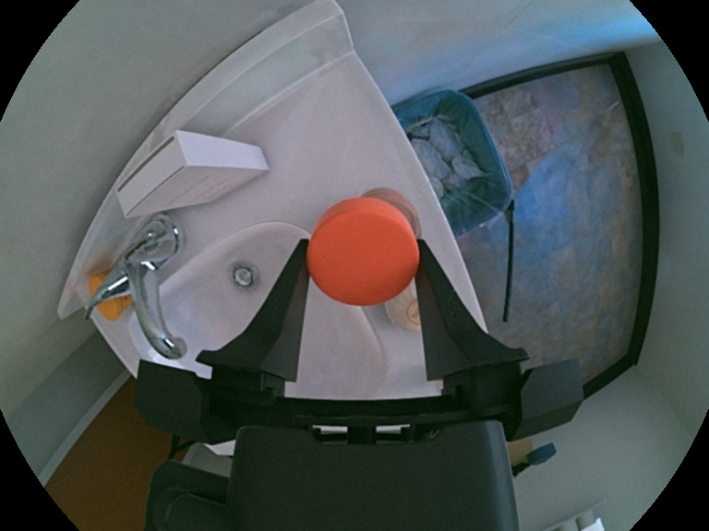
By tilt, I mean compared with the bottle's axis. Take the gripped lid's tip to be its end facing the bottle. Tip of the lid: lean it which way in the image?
Right
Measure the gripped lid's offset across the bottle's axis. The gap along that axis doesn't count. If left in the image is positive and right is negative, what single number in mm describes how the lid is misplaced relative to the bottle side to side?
+12.4 mm
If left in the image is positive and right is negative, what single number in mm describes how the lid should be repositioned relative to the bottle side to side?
-12.4 mm
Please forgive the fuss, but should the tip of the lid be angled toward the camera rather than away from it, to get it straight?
No
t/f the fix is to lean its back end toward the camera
true
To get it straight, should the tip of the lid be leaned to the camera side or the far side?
Lean it 10° to the far side.
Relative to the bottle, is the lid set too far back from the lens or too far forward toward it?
Too far forward toward the lens, 1.2 mm.
